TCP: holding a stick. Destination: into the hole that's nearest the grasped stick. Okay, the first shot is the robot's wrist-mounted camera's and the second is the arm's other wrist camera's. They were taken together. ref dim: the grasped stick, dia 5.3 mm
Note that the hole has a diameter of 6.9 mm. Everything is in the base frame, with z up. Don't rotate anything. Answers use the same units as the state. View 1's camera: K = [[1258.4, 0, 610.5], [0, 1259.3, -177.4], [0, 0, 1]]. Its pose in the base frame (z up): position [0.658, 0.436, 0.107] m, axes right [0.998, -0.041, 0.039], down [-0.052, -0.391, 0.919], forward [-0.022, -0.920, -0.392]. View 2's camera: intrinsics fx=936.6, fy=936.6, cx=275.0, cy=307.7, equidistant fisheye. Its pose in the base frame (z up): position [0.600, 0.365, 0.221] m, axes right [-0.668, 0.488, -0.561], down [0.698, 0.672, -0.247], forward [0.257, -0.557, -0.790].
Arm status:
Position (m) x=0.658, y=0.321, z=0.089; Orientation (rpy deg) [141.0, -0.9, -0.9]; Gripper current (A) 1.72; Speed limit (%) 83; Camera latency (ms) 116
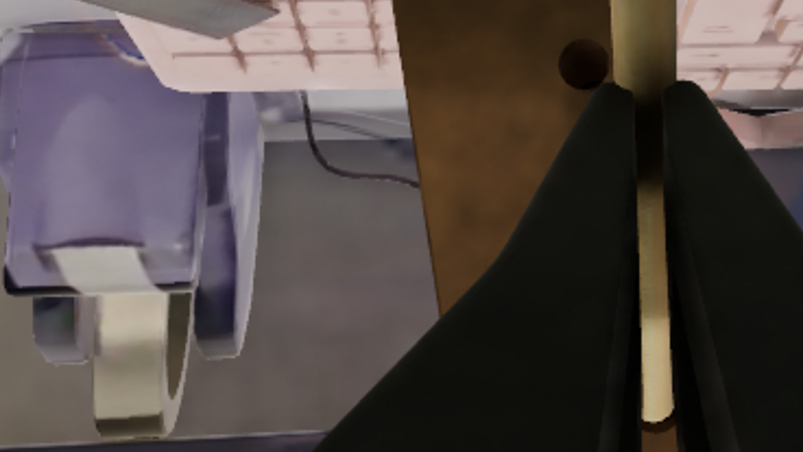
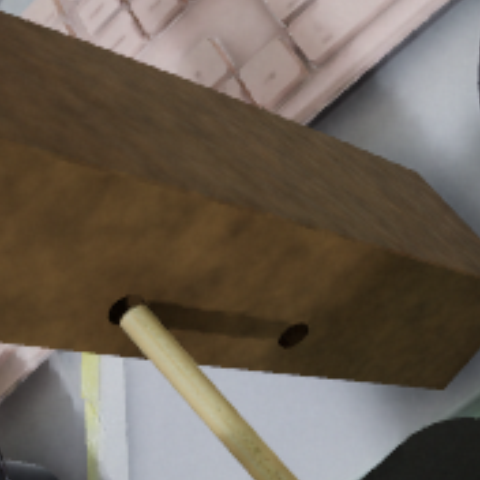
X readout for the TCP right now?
0.658 m

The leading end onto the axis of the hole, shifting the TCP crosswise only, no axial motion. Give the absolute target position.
x=0.658, y=0.321, z=0.089

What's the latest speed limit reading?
83%
